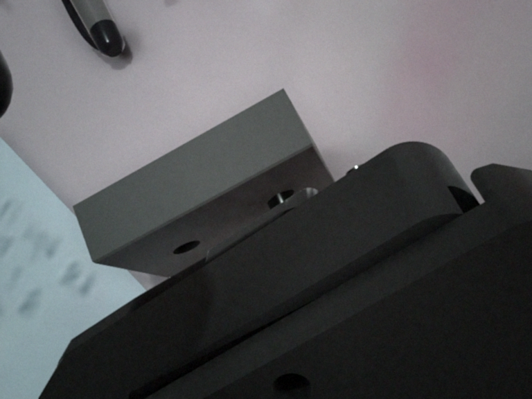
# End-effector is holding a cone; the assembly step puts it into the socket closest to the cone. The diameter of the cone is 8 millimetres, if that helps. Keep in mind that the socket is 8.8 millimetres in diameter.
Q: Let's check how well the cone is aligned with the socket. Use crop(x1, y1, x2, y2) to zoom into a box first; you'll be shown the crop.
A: crop(230, 140, 330, 240)
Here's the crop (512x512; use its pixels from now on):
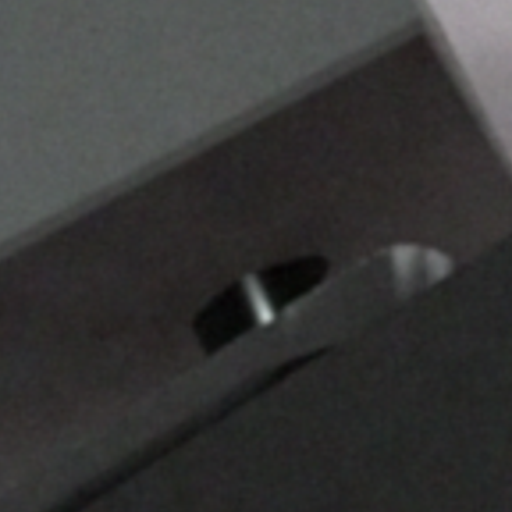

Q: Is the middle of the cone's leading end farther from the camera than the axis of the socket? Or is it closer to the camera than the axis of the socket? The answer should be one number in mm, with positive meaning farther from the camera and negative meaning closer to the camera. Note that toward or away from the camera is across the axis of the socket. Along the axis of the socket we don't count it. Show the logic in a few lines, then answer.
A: Leading end at x=255, y=297, socket at x=260, y=295
Gap along the axis ≈ 0.5 mm
Pushed straight in, it lands at x=252, y=290
Its miss has a component of 8.1 px closer to the camera
Scale that way ≈ 5.26 px/mm
Offset = 8.1 / 5.26 = 1.5 mm
=> -1.5

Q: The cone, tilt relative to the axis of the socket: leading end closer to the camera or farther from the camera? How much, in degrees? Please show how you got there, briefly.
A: If it were straight, the cone would be seen about 73° from end-on
It's seen about 66° from end-on
Its tail end leans 73 - 66 = 7° closer to the camera, so its leading end points farther from the camera
=> 7° farther

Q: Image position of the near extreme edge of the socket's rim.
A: x=250, y=274

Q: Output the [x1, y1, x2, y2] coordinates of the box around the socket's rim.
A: [191, 255, 330, 334]

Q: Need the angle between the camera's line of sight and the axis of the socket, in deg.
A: 73

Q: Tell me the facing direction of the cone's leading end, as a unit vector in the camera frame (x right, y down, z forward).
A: [-0.40, -0.82, 0.41]
